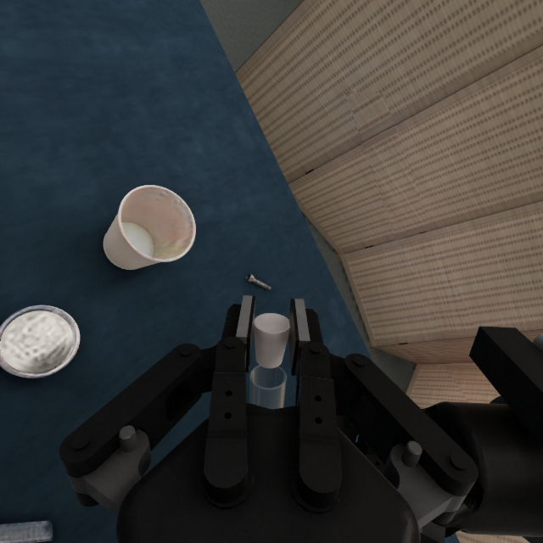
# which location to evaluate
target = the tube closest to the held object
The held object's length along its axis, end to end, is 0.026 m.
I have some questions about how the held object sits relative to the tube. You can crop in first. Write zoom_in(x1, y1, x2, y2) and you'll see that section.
zoom_in(220, 330, 320, 430)
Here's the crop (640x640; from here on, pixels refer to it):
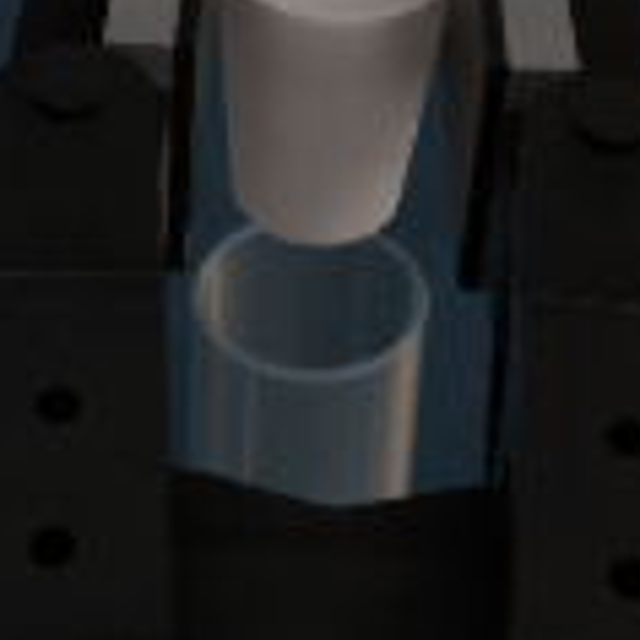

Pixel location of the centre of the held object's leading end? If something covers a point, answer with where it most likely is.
(315, 194)

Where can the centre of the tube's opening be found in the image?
(310, 289)

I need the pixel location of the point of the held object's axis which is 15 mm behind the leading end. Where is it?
(327, 57)

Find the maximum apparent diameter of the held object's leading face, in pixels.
169

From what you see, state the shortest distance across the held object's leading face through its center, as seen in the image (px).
108

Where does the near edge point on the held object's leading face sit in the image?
(311, 251)

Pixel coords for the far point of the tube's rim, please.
(314, 219)

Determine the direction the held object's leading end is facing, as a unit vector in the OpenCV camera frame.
[-0.07, 0.91, 0.41]

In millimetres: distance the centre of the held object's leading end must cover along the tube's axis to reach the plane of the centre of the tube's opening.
5 mm

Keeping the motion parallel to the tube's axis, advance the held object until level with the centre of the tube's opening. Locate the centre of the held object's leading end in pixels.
(312, 239)

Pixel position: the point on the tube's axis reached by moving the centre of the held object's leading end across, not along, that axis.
(313, 243)

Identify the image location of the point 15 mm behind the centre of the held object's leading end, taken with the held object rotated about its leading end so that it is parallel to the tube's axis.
(323, 59)

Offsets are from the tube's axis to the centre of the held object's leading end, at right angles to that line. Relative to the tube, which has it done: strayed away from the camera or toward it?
away

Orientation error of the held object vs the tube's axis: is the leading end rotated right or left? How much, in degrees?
1° left
